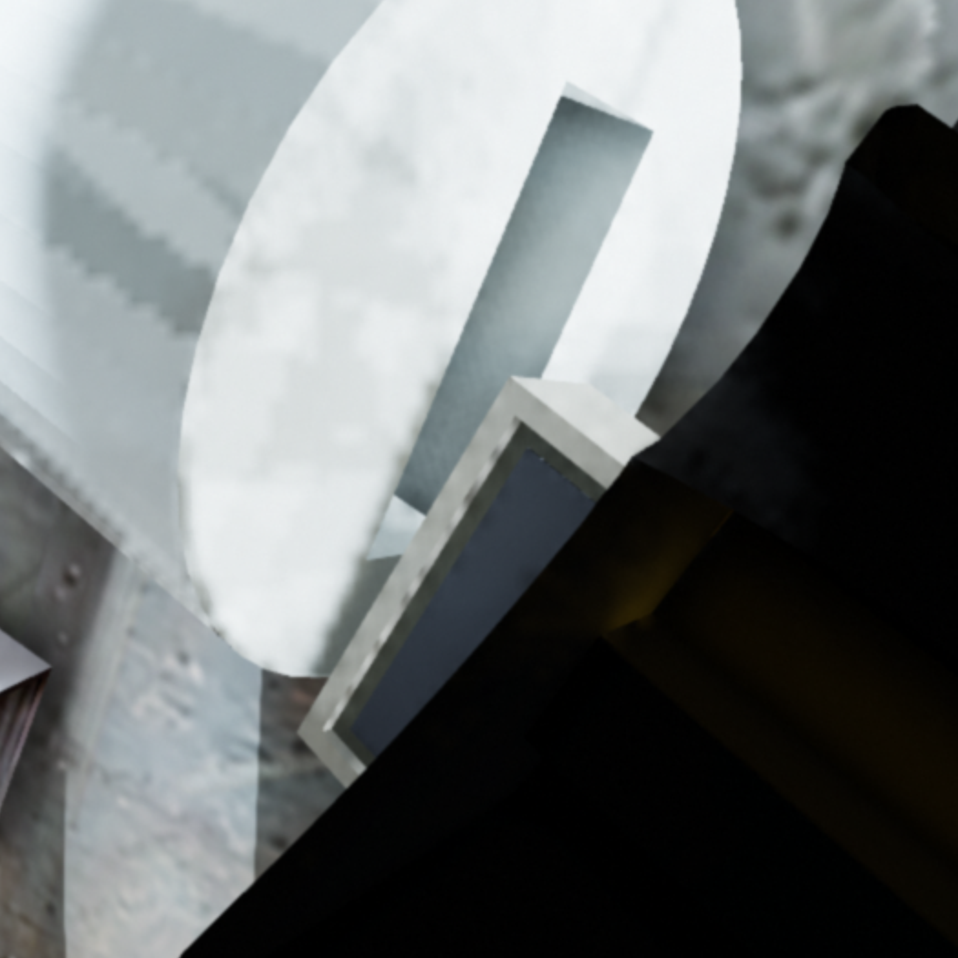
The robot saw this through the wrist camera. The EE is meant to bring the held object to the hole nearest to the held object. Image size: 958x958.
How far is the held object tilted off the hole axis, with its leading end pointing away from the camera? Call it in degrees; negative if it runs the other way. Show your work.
If it were straight, the held object would be seen about 64° from end-on
It's seen about 67° from end-on
Its back end leans 67 - 64 = 3° away from the camera, so its leading end points toward the camera
Answer: -3

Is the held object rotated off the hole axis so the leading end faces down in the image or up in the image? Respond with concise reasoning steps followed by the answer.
Leading end at (437, 564)
10 mm back along its center line: (514, 635)
If it were straight, that would be at (521, 623)
The difference has a component of 14.5 px down in the image
At about 11.27 px/mm, that's 14.5 / 11.27 = 1.3 mm
Its back end leans asin(1.3 / 10) = 7° that way, so its leading end points up in the image
Answer: up

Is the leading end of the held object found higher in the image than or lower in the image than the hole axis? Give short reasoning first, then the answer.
Leading end at (437, 564), hole at (507, 349)
Gap along the axis ≈ 4.6 mm
Pushed straight in, it lands at (402, 538)
Its miss has a component of 216.5 px down in the image
Scale that way ≈ 10.91 px/mm
Offset = 216.5 / 10.91 = 19.8 mm
Answer: lower

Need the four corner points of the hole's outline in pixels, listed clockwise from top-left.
(566, 80), (654, 131), (465, 543), (366, 560)

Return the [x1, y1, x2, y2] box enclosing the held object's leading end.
[296, 376, 589, 732]
